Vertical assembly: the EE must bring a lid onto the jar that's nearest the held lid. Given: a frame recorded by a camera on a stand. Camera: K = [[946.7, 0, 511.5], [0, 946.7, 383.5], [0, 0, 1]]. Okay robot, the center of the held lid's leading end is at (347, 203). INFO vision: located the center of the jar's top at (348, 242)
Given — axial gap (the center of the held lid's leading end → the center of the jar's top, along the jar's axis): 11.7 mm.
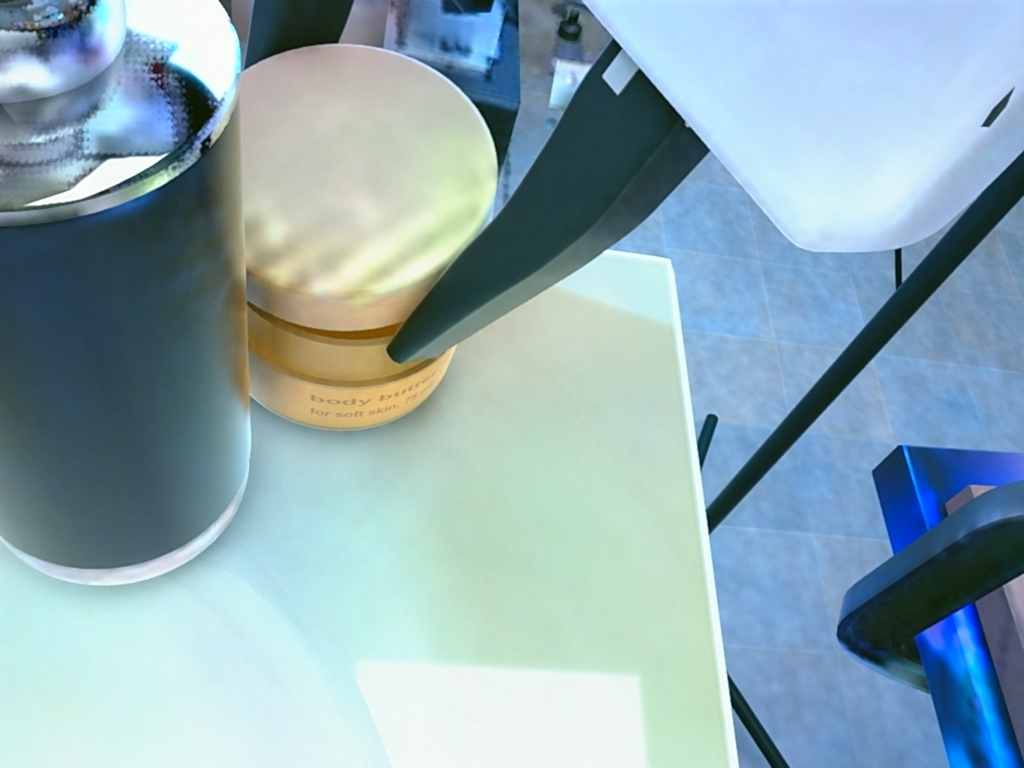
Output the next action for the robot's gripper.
Swing the lid's upper end 6° to the right and 9° away from the viewer, pivoting on its leading end. Move the lid 1.2 mm to the right and 2.7 mm toward the viewer. Then slide it straight on.
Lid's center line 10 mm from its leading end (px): (345, 178)
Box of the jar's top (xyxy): [215, 151, 473, 347]
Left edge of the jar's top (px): (216, 226)
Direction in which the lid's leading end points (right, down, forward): [-0.11, 0.41, 0.90]
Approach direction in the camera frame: [-0.21, 0.54, 0.81]
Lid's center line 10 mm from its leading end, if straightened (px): (350, 174)
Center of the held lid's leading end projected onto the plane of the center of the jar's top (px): (344, 234)
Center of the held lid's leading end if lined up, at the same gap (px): (352, 211)
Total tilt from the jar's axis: 11°
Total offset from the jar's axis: 3.0 mm
